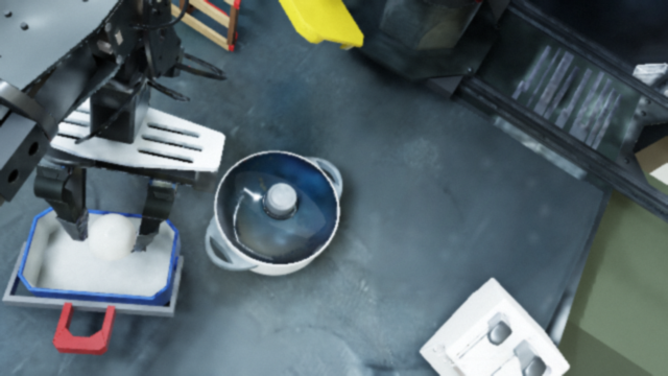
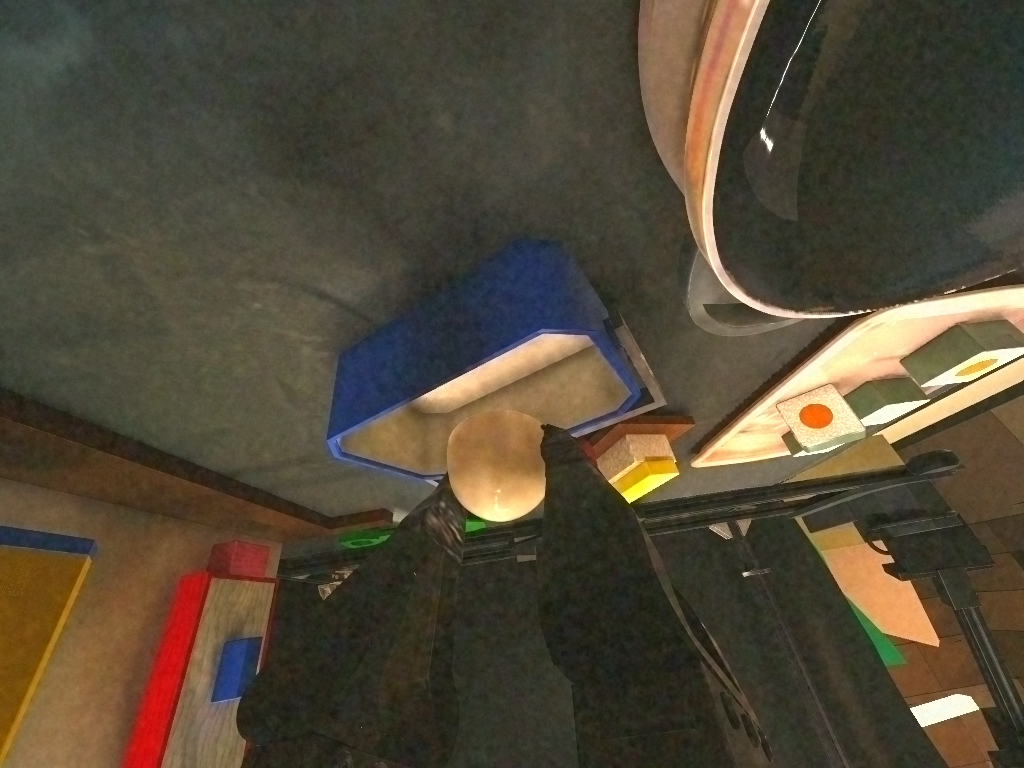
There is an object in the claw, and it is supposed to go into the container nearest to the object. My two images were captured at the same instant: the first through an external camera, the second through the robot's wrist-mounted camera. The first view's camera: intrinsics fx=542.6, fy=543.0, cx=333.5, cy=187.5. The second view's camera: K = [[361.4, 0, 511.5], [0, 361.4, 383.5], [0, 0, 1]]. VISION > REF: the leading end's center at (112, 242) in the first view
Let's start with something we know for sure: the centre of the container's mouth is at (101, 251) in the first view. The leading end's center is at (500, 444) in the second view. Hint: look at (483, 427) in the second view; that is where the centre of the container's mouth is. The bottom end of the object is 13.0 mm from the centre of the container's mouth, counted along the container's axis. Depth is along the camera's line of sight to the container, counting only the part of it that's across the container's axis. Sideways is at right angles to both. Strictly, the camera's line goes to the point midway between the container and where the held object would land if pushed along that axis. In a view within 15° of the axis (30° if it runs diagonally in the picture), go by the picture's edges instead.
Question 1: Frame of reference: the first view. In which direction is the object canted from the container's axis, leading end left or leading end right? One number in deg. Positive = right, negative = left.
-13.9
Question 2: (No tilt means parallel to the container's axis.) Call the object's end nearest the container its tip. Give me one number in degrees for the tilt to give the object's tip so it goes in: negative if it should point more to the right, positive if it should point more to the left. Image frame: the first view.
-13.9°
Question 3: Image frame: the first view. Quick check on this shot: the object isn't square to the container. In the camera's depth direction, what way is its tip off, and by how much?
Toward the camera, 11.5°
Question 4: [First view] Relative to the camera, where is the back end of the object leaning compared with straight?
Away from the camera
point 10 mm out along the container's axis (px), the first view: (99, 248)
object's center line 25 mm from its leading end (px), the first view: (112, 224)
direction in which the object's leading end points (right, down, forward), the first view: [-0.28, 0.65, 0.70]
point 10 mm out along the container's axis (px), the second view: (486, 449)
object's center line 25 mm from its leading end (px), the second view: (501, 503)
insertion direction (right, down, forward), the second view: [-0.14, -0.83, 0.54]
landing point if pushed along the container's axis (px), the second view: (496, 414)
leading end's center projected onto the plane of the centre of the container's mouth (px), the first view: (114, 247)
